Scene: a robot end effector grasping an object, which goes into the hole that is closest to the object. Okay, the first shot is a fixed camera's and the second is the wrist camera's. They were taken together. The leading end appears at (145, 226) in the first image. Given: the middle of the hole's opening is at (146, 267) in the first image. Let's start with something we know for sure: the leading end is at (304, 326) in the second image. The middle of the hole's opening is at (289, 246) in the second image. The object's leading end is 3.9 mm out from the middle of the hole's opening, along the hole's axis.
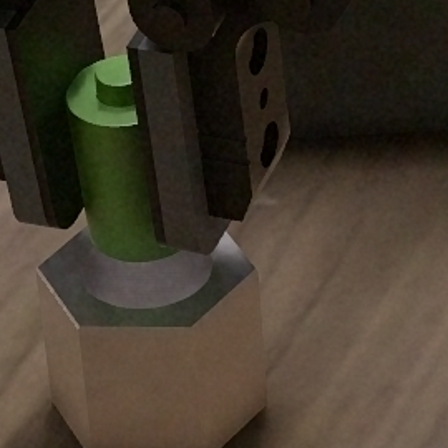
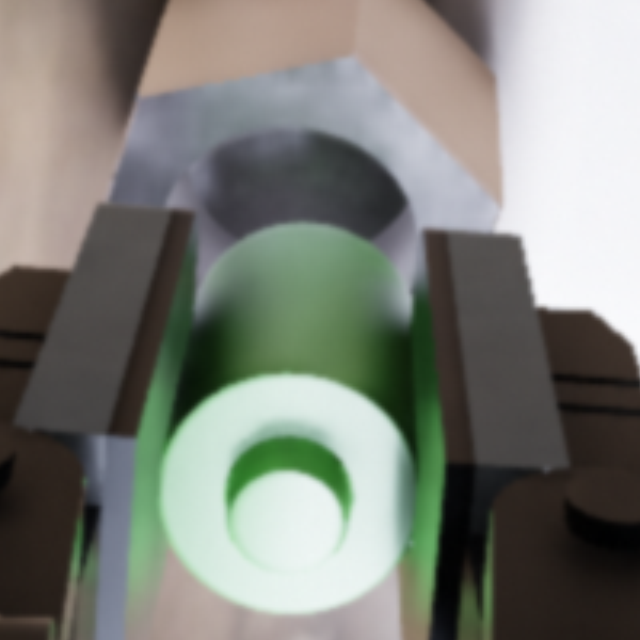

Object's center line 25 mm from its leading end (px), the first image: (123, 87)
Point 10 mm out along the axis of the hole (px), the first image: (140, 210)
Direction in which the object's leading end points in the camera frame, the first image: [0.15, 0.75, 0.64]
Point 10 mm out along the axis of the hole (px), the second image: (279, 312)
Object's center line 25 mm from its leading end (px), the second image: (288, 499)
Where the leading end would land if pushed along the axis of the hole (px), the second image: (307, 300)
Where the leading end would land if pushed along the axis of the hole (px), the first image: (147, 248)

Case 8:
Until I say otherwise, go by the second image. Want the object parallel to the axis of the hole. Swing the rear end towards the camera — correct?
No

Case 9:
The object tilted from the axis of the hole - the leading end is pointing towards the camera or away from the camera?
Away

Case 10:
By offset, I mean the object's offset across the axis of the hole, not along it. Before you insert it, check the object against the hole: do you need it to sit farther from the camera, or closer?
Closer

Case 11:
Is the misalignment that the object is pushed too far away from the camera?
Yes

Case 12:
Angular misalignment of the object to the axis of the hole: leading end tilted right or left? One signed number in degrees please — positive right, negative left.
-1

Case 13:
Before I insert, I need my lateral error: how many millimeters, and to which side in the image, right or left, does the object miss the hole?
2 mm, right

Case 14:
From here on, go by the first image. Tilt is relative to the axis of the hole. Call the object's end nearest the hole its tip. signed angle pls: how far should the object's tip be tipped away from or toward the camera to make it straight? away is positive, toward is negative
-3°

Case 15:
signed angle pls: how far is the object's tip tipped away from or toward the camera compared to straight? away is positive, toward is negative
+3°

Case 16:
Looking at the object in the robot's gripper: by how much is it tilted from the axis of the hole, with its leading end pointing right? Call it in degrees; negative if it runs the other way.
+3

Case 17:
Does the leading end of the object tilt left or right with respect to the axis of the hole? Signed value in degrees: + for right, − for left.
+3
